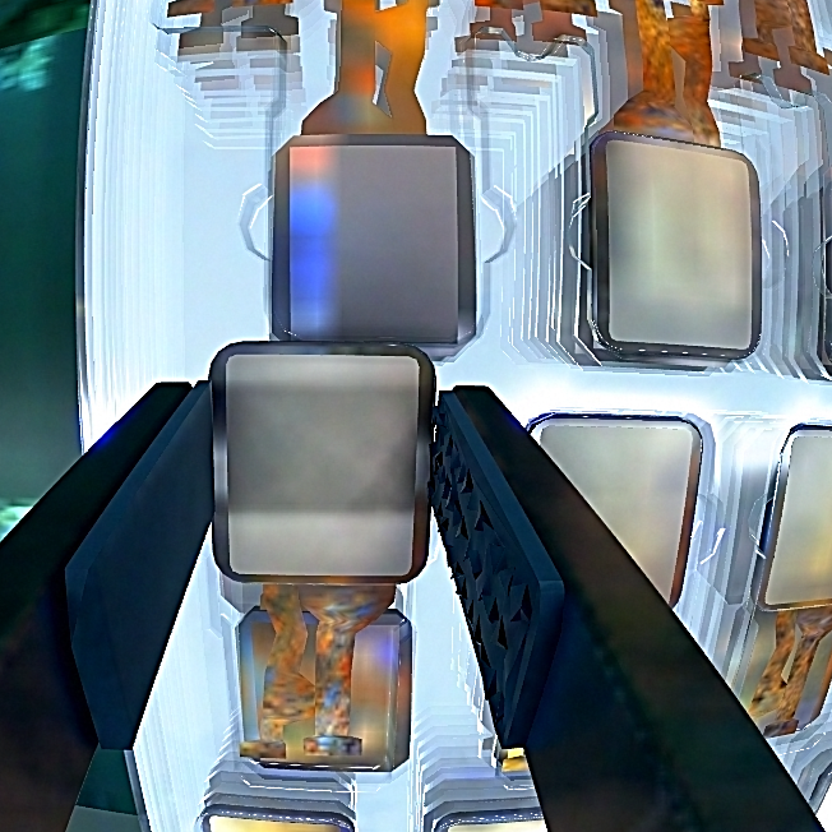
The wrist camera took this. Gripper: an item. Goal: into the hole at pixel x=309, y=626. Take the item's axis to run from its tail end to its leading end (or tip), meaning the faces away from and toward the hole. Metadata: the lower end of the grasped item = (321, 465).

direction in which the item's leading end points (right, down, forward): [-0.01, -0.18, 0.98]
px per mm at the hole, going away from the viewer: 5.1
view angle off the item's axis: 11°
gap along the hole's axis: 0.003 m
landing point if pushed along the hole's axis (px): (322, 461)

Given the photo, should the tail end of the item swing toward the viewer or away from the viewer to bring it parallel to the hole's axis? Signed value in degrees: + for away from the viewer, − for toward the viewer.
2

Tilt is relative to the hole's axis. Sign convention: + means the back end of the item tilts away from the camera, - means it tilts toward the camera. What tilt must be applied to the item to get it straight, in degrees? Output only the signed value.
+2

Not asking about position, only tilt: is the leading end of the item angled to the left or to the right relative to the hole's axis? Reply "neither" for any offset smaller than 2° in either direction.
left

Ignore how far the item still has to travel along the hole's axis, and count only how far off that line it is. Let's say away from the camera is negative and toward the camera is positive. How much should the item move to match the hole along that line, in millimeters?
-29 mm

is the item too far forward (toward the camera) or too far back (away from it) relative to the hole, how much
too far forward, 29 mm
